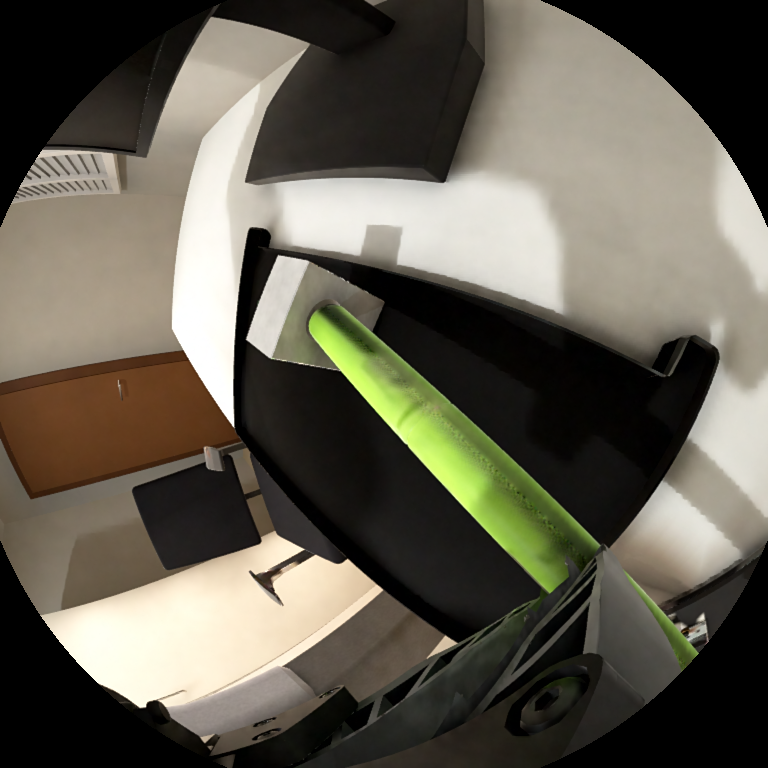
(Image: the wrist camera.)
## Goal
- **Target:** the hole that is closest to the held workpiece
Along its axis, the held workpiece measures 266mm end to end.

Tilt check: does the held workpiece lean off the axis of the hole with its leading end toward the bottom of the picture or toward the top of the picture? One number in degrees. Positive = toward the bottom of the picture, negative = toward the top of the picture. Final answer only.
-13
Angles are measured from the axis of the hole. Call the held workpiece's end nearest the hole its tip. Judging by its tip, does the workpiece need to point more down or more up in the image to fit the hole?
down
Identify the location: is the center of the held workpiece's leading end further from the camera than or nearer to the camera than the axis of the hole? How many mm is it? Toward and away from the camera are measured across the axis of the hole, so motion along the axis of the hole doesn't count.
1.5 mm nearer
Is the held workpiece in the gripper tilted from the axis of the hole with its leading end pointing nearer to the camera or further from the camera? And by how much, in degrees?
4° further
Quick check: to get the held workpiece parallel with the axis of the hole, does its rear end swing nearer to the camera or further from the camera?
Further
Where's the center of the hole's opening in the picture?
(324, 321)
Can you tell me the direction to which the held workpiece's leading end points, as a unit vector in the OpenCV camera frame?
[-0.58, -0.60, 0.55]
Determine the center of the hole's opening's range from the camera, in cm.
13.6 cm
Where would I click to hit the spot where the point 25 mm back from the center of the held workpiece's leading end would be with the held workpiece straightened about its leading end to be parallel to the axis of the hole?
(363, 338)
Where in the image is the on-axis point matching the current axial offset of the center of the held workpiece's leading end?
(328, 322)
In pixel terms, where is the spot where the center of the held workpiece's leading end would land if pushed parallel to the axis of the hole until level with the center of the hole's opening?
(322, 319)
